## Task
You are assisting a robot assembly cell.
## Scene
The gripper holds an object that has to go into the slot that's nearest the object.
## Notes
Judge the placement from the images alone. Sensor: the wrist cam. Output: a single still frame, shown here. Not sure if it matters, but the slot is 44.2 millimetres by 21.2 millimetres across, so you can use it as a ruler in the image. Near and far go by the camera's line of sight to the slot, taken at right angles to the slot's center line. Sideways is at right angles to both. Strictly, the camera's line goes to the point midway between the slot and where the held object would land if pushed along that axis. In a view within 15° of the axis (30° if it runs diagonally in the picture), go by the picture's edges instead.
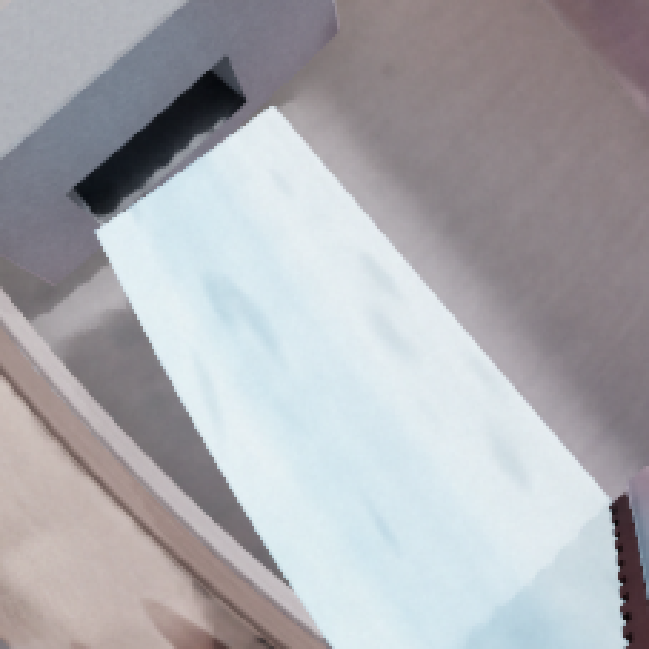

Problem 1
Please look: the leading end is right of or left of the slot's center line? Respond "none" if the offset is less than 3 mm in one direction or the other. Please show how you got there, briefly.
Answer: Leading end at (202, 190), slot at (162, 145)
Gap along the axis ≈ 14.4 mm
Pushed straight in, it lands at (160, 146)
Its miss has a component of 2.1 px left
Scale that way ≈ 4.61 px/mm
Offset = 2.1 / 4.61 = 0.5 mm
So: none
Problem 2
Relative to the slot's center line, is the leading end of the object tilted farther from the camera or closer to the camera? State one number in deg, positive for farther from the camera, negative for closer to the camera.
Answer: 8
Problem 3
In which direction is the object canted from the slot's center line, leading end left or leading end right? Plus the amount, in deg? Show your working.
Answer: Leading end at (202, 190)
50 mm back along its center line: (337, 389)
If it were straight, that would be at (379, 362)
The difference has a component of 46.4 px left
At about 5.84 px/mm, that's 46.4 / 5.84 = 7.9 mm
Its tail end leans asin(7.9 / 50) = 9° that way, so its leading end points right
So: right, 9°
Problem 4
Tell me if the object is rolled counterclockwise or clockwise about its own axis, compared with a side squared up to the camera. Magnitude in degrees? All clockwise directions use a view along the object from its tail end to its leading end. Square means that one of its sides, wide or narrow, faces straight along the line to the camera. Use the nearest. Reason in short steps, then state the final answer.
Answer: Across its leading end, its midline runs from (117, 248) to (287, 127)
Square to the camera, that would run from (113, 244) to (289, 132)
So it's rolled about 5° counterclockwise
So: counterclockwise, 5°
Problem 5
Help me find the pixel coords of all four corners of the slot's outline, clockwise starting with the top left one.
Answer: (64, 194), (226, 54), (247, 101), (104, 227)
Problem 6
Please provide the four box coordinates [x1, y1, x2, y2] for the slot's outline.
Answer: [64, 54, 247, 227]
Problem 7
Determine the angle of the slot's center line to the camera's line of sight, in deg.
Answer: 59°
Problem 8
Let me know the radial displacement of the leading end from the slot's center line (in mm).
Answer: 0.5 mm
